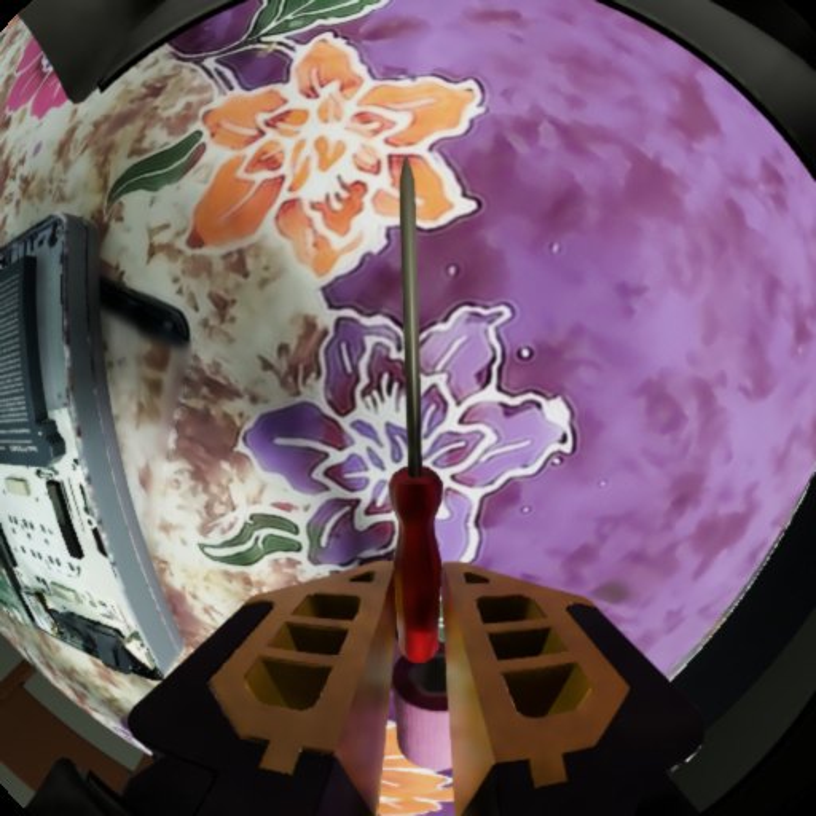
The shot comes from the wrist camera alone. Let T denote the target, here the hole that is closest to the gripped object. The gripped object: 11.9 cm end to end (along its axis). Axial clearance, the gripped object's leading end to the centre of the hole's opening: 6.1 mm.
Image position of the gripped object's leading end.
(419, 653)
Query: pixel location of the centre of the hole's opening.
(441, 674)
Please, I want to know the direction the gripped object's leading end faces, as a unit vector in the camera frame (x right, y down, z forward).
[0.03, 0.96, 0.28]
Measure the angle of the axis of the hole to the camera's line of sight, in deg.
39°
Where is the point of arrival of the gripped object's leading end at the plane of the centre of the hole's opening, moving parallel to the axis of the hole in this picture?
(419, 666)
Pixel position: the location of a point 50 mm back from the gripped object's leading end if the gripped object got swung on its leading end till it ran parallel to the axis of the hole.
(417, 499)
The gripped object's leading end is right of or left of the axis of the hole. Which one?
left
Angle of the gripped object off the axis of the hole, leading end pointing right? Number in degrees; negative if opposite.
0
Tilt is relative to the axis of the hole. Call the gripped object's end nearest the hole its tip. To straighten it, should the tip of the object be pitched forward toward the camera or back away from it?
The tip should be pitched forward toward the camera.
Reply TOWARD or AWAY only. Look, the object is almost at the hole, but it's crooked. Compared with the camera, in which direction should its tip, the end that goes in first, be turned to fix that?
TOWARD
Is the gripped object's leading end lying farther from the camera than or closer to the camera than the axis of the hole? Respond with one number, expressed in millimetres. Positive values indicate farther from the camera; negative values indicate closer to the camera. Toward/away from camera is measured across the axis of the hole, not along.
+2.9
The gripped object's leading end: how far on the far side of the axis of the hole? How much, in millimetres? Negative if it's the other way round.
+2.9
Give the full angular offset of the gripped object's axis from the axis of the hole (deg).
5°
